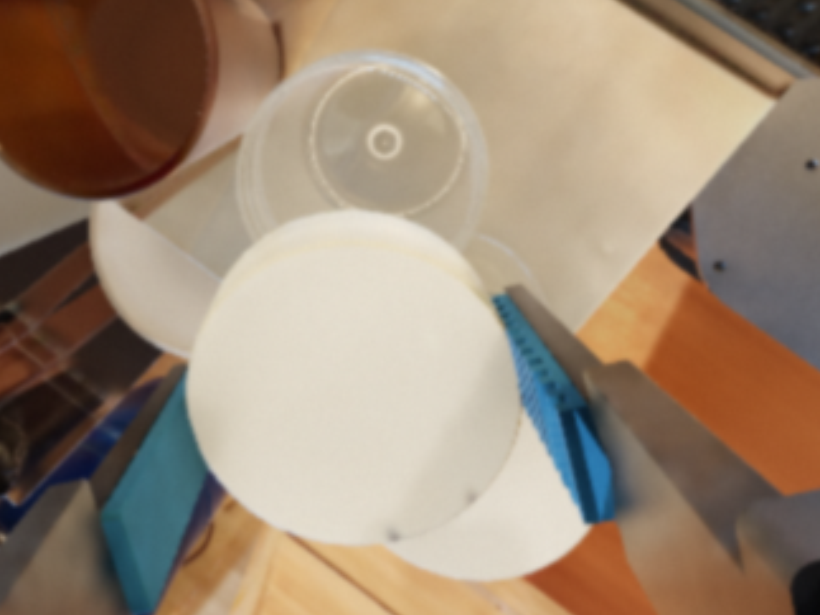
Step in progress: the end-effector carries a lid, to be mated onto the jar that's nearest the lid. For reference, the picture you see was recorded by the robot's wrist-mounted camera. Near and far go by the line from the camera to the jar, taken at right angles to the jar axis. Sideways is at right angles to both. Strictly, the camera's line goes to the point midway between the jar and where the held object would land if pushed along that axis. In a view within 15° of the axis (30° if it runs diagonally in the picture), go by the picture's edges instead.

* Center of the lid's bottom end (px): [350, 348]
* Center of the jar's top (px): [354, 185]
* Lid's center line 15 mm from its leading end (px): [352, 386]
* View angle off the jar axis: 12°
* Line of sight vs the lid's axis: 27°

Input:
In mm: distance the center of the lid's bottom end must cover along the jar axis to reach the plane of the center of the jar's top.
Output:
Unclear when looking along the axis: probably 9 to 25 mm. A look from the side would settle it.
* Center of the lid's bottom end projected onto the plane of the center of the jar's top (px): [358, 325]

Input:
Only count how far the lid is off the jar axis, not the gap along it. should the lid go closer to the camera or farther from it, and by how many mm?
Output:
closer to the camera, 29.8 mm

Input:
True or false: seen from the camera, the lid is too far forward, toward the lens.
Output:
False
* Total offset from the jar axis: 32.6 mm
